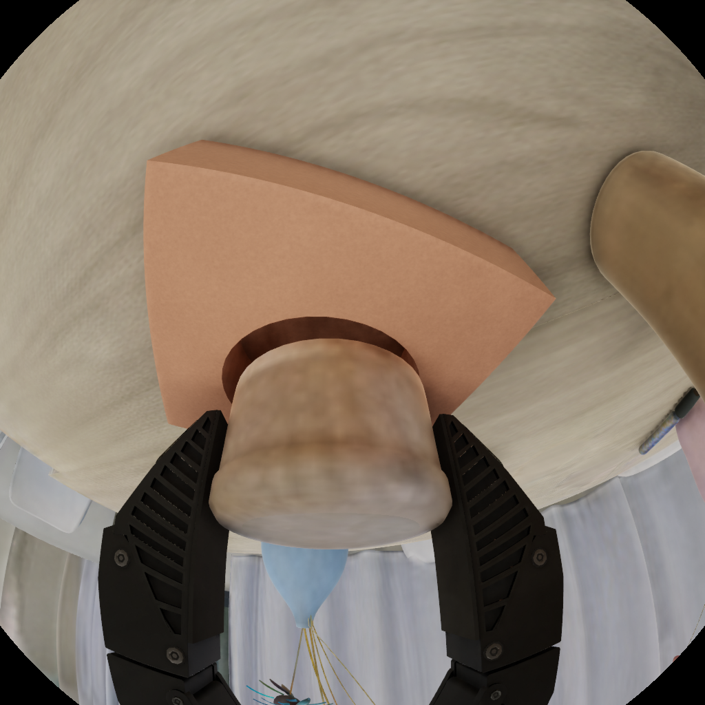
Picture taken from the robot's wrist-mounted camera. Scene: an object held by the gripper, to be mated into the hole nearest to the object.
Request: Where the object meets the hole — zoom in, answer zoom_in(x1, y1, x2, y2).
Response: zoom_in(100, 180, 510, 590)
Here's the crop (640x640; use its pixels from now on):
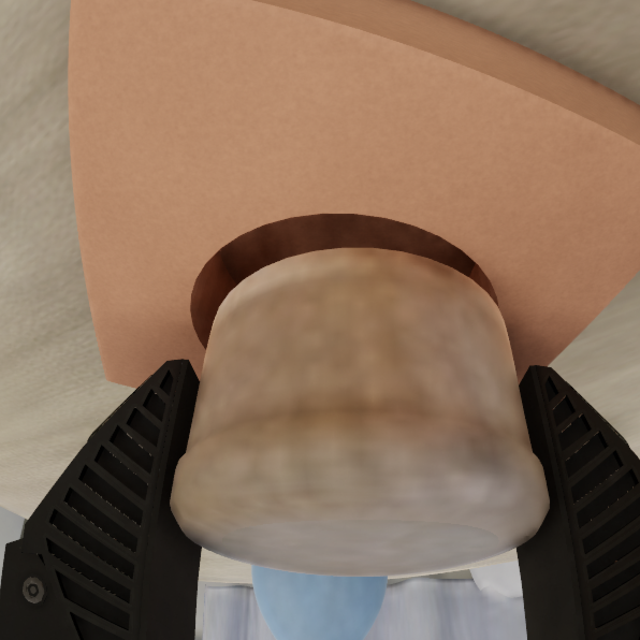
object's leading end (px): (359, 354)
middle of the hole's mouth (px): (343, 336)
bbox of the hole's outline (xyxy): [191, 214, 498, 409]
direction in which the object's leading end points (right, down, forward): [-0.04, -0.70, 0.72]
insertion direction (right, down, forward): [-0.04, -0.71, 0.70]
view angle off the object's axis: 54°
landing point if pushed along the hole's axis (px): (359, 346)
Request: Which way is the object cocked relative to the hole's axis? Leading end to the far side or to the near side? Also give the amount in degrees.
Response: 1° to the far side
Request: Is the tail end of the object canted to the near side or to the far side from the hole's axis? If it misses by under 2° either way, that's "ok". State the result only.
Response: ok
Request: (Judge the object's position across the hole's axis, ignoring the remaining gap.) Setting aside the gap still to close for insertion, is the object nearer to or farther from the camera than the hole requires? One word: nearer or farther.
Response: farther
